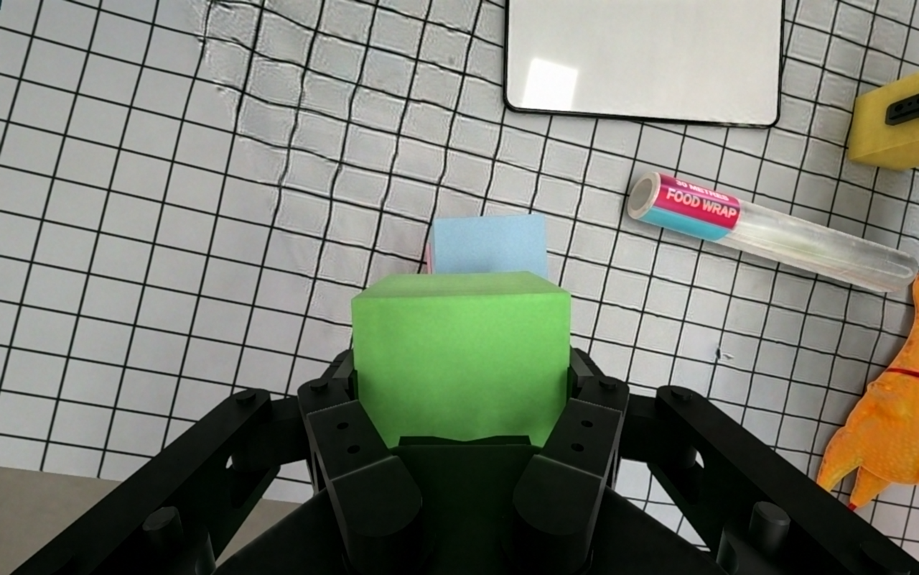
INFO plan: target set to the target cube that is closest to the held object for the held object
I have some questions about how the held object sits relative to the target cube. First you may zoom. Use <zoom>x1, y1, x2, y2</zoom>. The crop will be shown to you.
<zoom>280, 90, 720, 530</zoom>
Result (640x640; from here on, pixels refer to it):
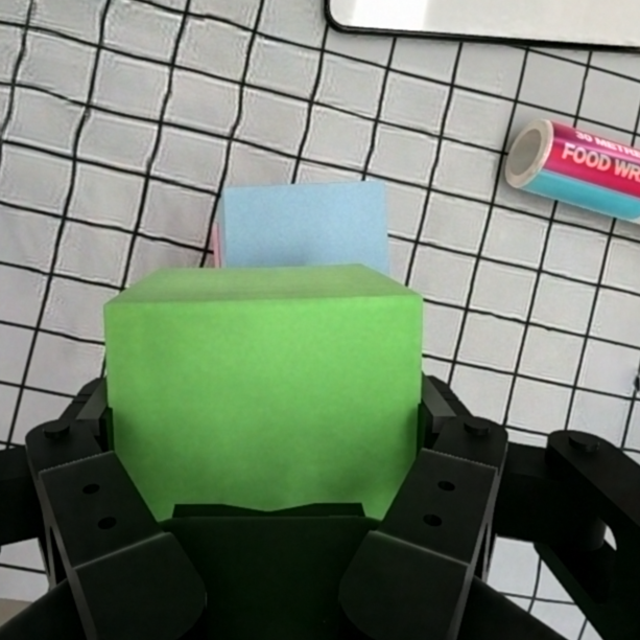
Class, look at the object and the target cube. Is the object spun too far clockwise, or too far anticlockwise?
clockwise
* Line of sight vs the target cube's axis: 12°
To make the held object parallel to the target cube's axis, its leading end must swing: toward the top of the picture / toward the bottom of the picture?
Down
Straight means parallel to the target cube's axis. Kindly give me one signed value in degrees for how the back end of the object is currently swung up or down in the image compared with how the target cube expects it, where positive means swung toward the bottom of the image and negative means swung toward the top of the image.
+7°
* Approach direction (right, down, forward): [-0.11, -0.03, 0.99]
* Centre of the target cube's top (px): (309, 267)
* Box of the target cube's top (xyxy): [220, 178, 395, 359]
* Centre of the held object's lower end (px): (262, 361)
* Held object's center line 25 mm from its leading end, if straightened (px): (271, 374)
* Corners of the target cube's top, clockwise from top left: (220, 186), (386, 178), (395, 345), (231, 359)
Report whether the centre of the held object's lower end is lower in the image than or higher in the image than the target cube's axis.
Lower
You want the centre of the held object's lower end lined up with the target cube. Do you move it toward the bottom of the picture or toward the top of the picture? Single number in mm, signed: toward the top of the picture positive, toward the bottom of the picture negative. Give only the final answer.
+34.1
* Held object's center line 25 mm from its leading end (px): (263, 383)
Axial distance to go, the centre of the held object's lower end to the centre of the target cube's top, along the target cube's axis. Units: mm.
Can't tell exactly when looking along the axis: probably 25 to 49 mm. A side view would settle it.
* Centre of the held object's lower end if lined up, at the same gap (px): (327, 267)
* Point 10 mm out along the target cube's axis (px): (315, 267)
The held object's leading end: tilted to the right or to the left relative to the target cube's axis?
Right
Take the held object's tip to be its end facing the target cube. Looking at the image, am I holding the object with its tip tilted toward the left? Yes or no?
No
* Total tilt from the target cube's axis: 9°
